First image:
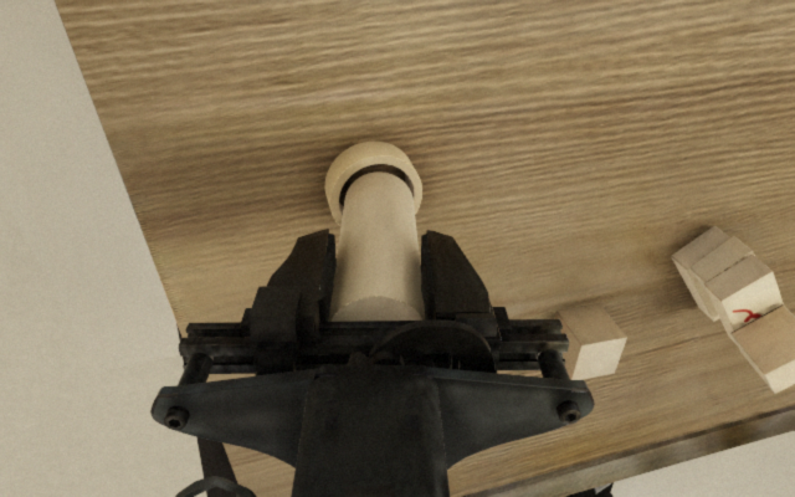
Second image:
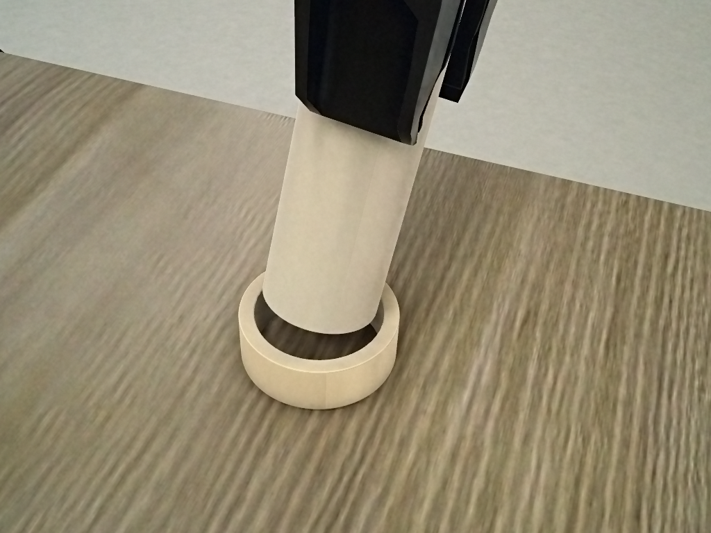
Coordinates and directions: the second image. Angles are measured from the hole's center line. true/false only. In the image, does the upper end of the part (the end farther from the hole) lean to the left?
false

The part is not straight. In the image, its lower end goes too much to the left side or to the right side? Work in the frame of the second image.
left

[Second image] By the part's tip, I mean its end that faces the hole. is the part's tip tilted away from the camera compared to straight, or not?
no
